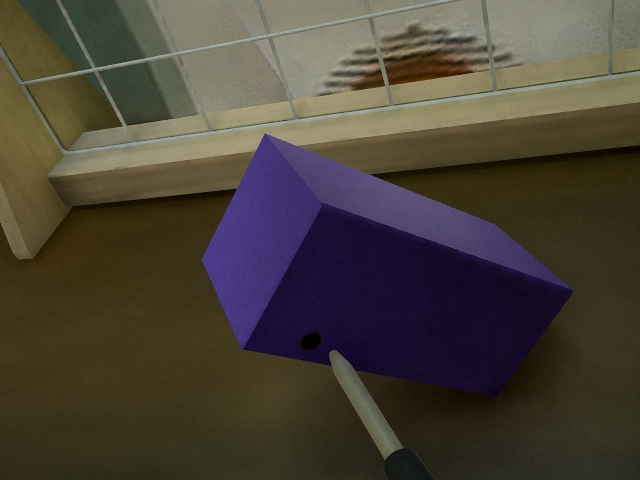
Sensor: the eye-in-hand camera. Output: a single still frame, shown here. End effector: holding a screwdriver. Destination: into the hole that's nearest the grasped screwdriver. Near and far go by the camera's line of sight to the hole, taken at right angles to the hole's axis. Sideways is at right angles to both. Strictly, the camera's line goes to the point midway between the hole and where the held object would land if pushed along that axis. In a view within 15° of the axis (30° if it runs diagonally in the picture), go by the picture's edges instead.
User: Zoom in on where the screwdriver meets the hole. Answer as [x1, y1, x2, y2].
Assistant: [260, 300, 410, 450]
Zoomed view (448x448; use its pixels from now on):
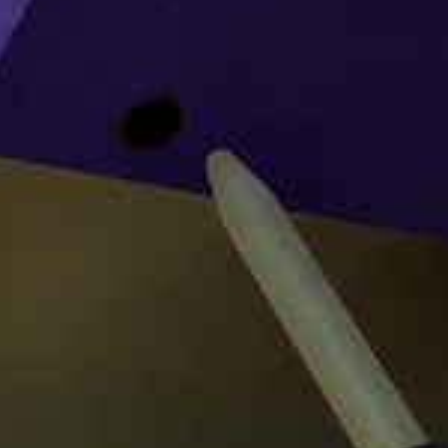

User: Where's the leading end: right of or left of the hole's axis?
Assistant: Right

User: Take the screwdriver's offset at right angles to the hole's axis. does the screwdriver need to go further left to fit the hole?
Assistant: yes

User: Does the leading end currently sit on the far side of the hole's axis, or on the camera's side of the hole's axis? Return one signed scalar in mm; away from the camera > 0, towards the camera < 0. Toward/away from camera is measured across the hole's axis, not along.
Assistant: 1.9

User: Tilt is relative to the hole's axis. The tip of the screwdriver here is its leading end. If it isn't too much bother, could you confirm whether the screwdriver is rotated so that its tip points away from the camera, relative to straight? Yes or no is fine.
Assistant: No

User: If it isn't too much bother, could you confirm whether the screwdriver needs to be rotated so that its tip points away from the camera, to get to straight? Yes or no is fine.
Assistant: Yes
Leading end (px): (218, 160)
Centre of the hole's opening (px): (152, 124)
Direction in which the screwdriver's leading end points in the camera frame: [-0.38, -0.53, 0.76]
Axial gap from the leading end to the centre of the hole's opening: 5.8 mm
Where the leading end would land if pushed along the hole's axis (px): (192, 117)
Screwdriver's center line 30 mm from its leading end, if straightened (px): (377, 421)
